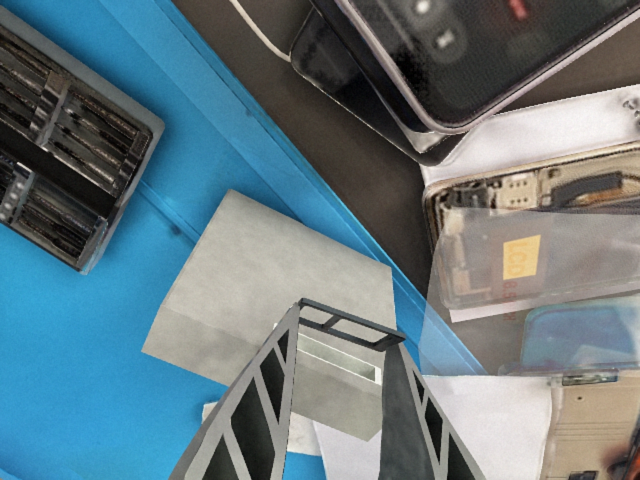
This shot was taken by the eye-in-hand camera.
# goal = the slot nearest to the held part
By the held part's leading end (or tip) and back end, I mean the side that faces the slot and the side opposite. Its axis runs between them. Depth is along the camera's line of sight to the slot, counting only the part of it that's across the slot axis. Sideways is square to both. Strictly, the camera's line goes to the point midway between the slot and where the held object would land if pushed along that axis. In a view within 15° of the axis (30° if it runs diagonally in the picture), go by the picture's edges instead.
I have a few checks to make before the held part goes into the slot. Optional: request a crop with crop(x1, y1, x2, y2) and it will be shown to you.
crop(150, 230, 380, 460)
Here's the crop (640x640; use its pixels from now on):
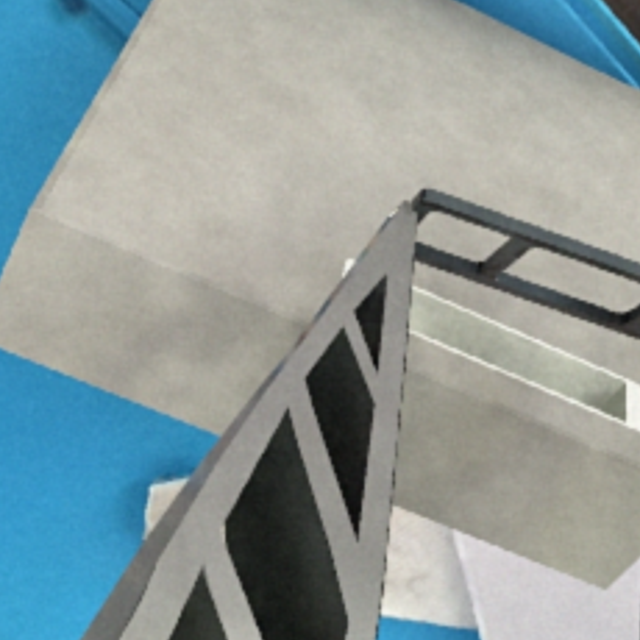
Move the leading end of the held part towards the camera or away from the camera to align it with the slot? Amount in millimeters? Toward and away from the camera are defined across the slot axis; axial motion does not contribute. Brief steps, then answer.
Leading end at (514,291), slot at (496,345)
Gap along the axis ≈ 18.1 mm
Pushed straight in, it lands at (436,392)
Its miss has a component of 74.6 px towards the camera
Scale that way ≈ 6.16 px/mm
Offset = 74.6 / 6.16 = 12.1 mm
Answer: Away, 12.1 mm
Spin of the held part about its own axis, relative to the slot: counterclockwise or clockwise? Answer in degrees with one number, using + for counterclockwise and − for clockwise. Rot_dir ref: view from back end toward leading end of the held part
5
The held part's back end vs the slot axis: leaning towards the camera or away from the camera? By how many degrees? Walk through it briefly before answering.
If it were straight, the held part would be seen about 51° from end-on
It's seen about 30° from end-on
Its back end leans 51 - 30 = 21° towards the camera, so its leading end points away from the camera
Answer: Towards, 21°
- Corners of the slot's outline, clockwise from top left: (365,267), (625,381), (626,422), (356,306)
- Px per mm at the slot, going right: 8.6
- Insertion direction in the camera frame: [-0.46, 0.73, 0.51]
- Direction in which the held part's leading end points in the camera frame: [-0.38, 0.47, 0.80]
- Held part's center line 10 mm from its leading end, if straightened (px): (563,228)
